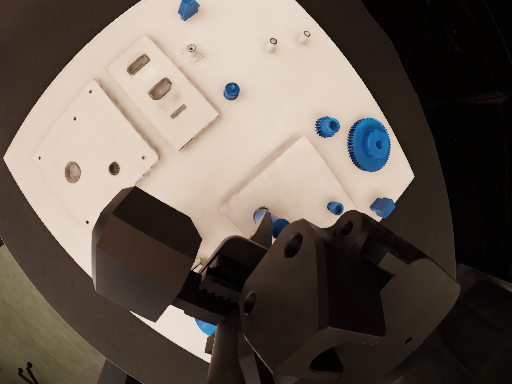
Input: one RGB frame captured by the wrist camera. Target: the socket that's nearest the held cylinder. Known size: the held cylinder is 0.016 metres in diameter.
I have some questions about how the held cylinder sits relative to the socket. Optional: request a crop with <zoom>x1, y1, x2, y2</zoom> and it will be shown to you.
<zoom>220, 180, 320, 280</zoom>
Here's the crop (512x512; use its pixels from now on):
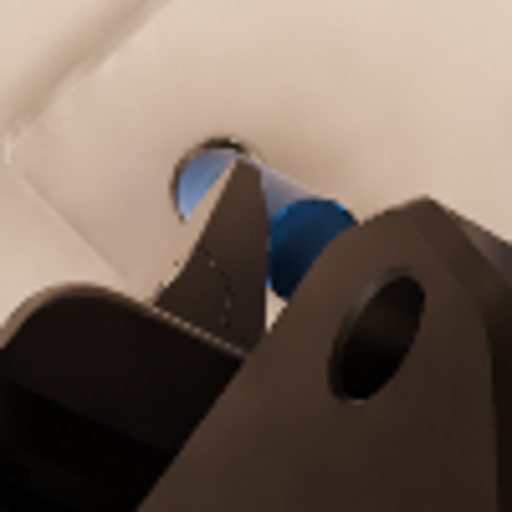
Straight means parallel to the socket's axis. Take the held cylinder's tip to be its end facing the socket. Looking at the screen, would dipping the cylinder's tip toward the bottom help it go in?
No
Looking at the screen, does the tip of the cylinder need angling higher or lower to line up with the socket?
Higher
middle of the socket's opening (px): [218, 186]
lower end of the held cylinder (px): [218, 191]
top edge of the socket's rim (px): [218, 139]
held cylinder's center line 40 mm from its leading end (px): [292, 239]
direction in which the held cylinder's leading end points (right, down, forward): [-0.24, -0.07, 0.97]
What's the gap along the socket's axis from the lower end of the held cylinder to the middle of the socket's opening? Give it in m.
Unclear at this size: about 0.000 to 0.013 m. A closer look would settle it.
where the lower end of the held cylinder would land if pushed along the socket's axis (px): [217, 189]
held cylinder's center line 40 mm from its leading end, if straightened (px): [282, 261]
